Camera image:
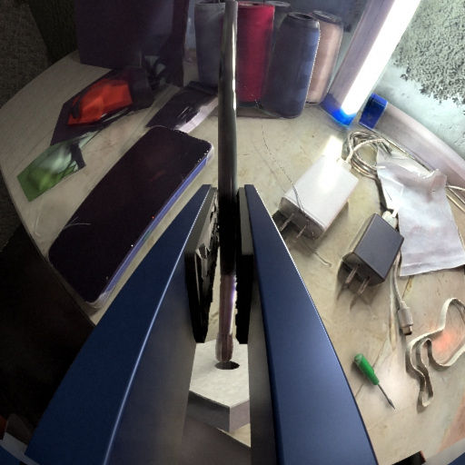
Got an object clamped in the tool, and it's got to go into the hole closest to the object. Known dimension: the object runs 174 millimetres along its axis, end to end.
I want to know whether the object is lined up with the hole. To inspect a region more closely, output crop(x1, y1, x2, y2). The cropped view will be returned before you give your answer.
crop(180, 300, 280, 400)
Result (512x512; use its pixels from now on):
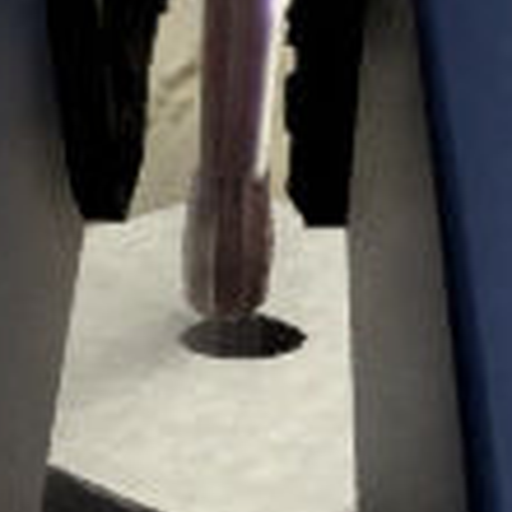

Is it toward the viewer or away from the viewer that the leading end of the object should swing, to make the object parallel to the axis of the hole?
toward

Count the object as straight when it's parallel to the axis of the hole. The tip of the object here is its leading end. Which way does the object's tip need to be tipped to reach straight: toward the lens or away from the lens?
Toward the lens, by 3°.

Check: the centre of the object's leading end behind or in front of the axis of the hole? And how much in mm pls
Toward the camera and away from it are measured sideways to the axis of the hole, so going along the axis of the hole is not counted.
2 mm behind

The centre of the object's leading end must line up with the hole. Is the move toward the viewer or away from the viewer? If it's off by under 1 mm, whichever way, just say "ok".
toward
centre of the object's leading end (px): (225, 314)
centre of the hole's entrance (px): (242, 335)
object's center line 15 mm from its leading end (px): (226, 186)
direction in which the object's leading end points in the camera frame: [-0.02, 0.99, 0.15]
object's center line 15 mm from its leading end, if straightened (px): (225, 182)
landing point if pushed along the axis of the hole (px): (225, 322)
